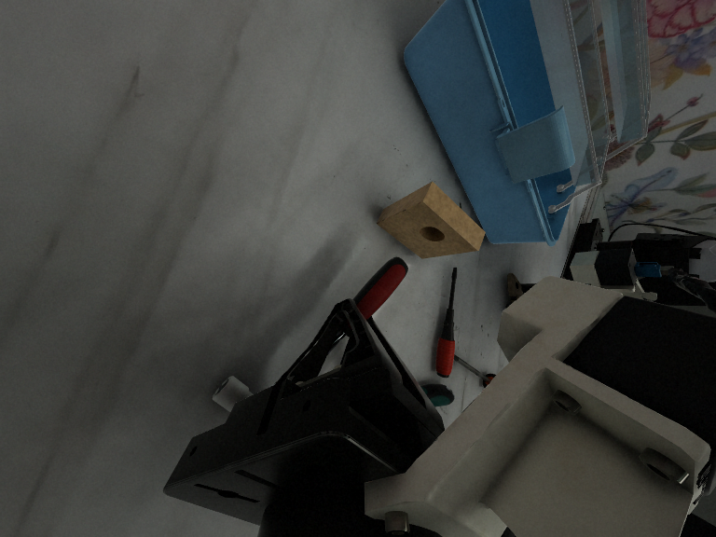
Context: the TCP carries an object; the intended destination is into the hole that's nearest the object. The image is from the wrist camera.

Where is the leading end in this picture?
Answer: x=402, y=261
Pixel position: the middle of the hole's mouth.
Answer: x=431, y=234
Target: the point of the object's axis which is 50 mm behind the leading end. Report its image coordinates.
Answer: x=358, y=310
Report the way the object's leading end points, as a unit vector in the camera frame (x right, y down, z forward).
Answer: [0.68, -0.69, 0.24]
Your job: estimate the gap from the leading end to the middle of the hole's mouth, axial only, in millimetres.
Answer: 33.6 mm
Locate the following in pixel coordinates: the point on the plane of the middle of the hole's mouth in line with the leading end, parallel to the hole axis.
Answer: x=418, y=226
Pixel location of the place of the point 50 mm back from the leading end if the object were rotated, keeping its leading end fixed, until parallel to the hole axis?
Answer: x=375, y=321
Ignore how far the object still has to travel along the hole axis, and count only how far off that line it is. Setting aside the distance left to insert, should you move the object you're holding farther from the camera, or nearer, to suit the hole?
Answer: Farther
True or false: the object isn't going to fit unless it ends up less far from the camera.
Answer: False
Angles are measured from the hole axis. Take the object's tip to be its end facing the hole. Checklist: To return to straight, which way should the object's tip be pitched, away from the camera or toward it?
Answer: The tip should be pitched 2° toward the camera.
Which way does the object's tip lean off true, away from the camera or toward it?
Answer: Away
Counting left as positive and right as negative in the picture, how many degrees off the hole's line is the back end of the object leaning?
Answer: 16°
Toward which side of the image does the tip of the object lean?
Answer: Right
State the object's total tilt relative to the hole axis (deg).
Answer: 17 degrees
